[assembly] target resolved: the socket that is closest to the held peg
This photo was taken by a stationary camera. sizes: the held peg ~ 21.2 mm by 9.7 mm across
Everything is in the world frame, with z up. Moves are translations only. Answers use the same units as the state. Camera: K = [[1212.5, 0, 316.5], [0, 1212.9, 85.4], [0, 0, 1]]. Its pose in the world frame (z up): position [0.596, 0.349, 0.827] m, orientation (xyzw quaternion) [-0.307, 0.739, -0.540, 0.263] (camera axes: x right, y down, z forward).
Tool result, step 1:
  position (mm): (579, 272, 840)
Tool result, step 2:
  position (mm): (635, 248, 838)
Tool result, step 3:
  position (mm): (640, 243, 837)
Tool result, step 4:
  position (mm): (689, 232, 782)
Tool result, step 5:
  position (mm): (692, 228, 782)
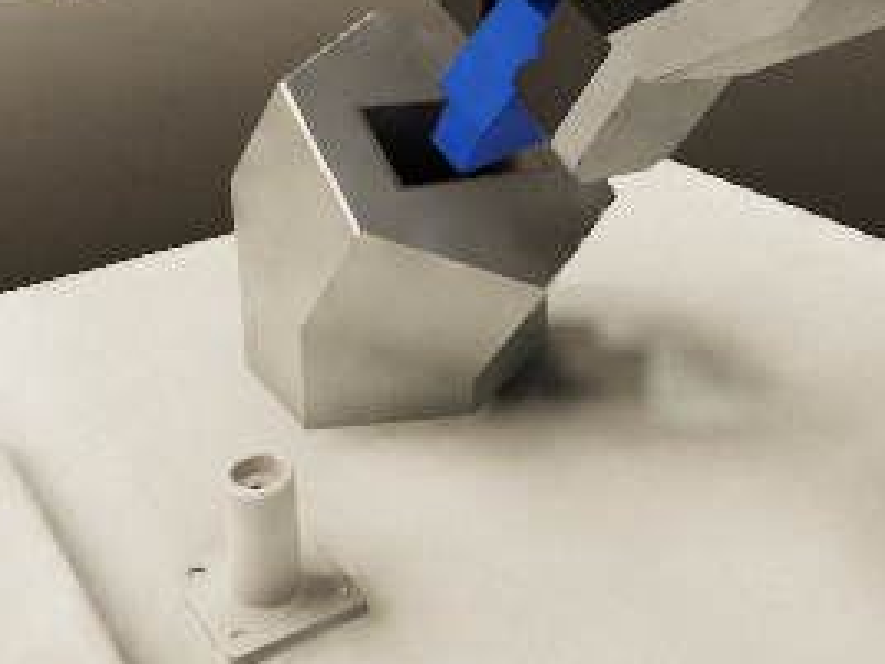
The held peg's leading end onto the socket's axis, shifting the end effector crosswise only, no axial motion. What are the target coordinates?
(697, 226, 785)
